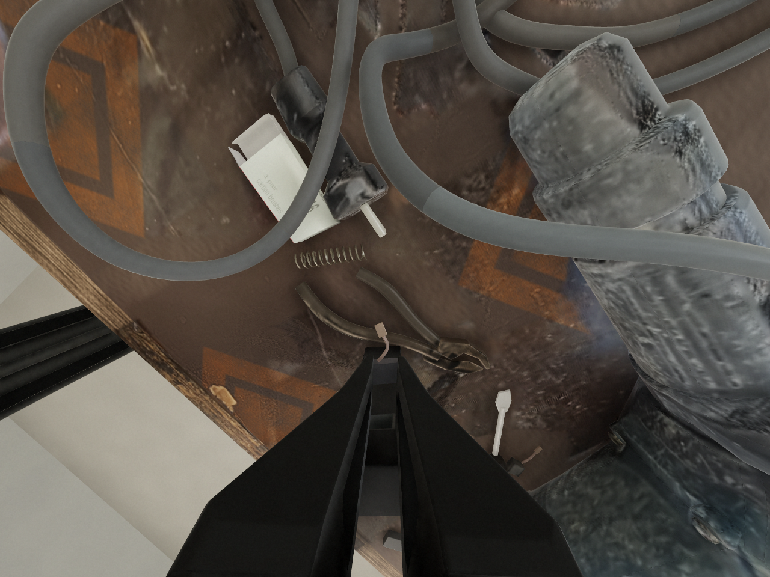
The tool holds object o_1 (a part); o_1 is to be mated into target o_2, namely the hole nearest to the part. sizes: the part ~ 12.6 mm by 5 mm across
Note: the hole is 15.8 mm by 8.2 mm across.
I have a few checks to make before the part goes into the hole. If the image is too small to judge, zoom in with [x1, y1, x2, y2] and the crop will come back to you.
[320, 310, 480, 470]
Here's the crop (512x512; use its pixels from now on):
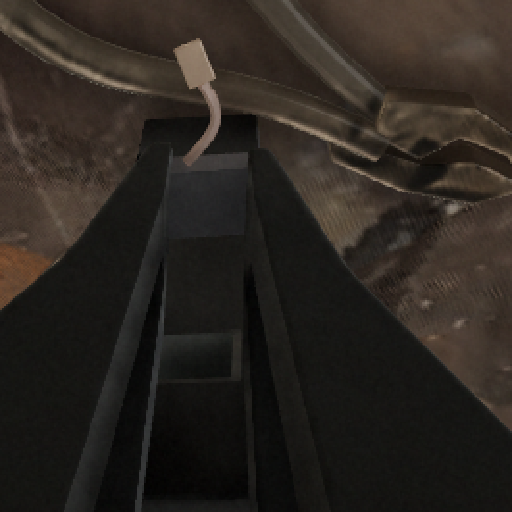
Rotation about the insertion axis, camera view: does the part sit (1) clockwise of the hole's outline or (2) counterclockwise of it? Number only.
2
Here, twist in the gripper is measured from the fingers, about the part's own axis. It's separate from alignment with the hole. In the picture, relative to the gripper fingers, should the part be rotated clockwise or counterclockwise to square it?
It should be rotated clockwise.
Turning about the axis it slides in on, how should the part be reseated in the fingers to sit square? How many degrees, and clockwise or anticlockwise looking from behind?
10 degrees clockwise
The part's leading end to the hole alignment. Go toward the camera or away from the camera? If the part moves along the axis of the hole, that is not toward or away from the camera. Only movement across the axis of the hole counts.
toward
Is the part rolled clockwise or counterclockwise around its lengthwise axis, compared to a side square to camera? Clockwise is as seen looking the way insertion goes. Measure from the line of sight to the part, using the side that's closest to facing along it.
counterclockwise
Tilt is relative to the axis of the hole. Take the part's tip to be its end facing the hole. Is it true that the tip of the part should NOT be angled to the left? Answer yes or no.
yes
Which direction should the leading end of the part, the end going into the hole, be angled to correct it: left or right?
right
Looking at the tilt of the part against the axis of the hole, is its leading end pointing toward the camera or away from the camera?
toward
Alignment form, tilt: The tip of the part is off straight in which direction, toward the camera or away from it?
The tip is off straight by 6° toward the camera.
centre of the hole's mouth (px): [179, 356]
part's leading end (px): [207, 228]
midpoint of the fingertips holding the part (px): [209, 179]
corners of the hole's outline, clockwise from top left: [130, 336], [232, 332], [231, 377], [122, 381]
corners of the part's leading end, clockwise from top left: [162, 222], [245, 215], [252, 234], [165, 241]
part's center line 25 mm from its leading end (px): [209, 61]
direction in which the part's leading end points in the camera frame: [-0.01, 0.98, 0.17]
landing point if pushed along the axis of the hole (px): [219, 344]
